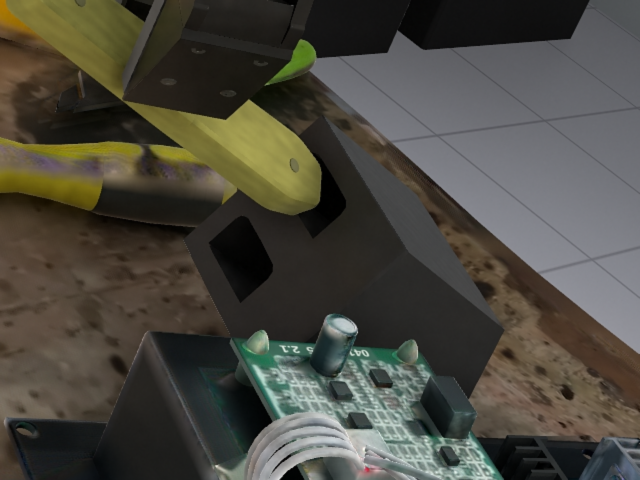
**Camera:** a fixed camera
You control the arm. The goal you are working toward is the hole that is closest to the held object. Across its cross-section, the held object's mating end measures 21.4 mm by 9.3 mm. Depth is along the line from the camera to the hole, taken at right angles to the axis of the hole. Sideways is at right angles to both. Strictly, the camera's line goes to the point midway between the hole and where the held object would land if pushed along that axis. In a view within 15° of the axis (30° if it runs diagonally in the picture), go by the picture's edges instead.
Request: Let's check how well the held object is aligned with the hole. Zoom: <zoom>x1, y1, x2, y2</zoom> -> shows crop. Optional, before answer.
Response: <zoom>160, 100, 380, 320</zoom>
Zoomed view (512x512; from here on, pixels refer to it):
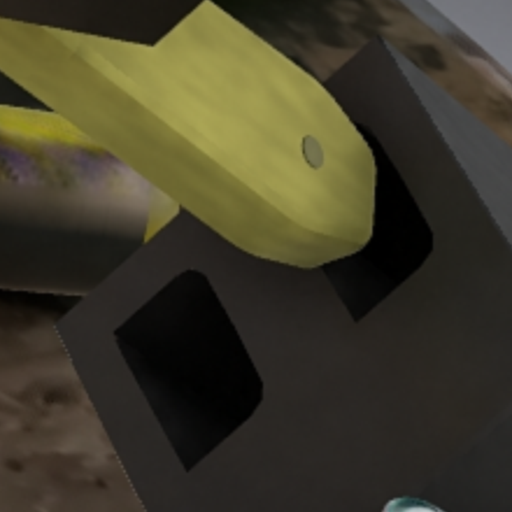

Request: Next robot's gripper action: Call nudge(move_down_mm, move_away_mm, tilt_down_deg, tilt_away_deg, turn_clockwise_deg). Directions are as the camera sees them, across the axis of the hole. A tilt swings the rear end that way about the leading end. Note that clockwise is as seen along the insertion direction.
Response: nudge(-0.2, 0.0, -1, -1, -29)

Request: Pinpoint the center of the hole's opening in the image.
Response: (357, 216)

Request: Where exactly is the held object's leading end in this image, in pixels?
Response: (350, 213)

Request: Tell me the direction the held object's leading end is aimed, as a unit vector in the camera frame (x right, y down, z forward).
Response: [0.60, 0.43, 0.67]

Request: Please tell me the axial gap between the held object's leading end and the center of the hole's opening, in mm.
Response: 1.2 mm

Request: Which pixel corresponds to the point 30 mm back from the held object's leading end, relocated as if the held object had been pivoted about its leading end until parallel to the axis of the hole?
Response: (191, 87)

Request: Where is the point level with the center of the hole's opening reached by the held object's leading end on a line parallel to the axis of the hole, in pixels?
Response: (356, 218)
